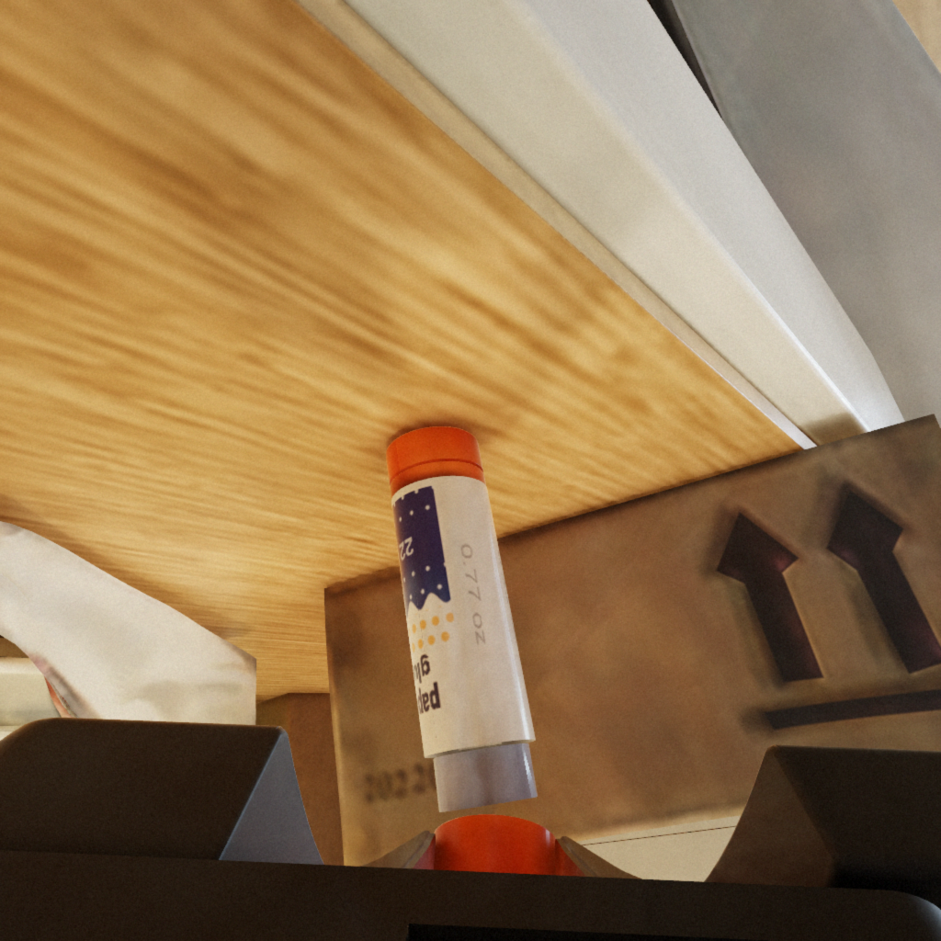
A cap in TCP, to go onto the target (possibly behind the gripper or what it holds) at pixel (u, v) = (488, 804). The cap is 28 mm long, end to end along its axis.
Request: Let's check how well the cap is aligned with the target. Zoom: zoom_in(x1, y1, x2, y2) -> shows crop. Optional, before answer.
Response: zoom_in(380, 721, 600, 941)
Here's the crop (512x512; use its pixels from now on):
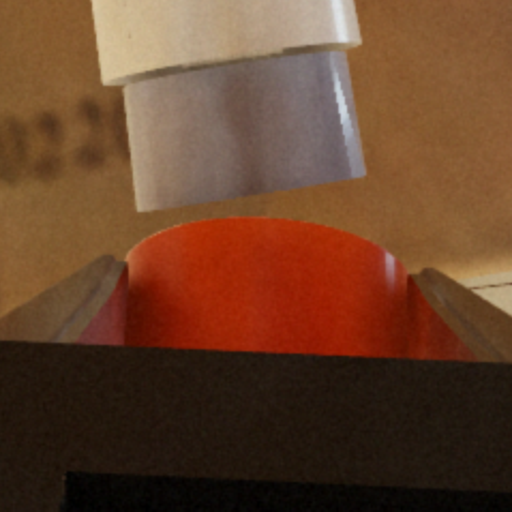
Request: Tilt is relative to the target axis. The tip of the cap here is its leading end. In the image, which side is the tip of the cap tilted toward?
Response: Right
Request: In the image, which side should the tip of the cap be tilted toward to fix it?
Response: Left
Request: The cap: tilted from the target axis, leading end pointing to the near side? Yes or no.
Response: no
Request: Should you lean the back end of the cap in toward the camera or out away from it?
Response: away
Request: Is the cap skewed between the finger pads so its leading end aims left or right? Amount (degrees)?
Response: 1° right
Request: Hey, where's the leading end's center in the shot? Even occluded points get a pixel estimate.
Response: (266, 279)
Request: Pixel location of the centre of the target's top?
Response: (252, 193)
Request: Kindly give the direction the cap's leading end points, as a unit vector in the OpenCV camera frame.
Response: [0.06, -0.65, 0.76]
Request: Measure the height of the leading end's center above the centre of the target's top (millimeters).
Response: 7
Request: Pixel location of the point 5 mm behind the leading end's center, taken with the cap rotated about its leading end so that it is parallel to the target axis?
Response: (275, 341)
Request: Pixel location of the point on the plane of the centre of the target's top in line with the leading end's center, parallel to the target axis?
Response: (254, 193)
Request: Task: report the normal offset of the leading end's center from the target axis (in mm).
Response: 0
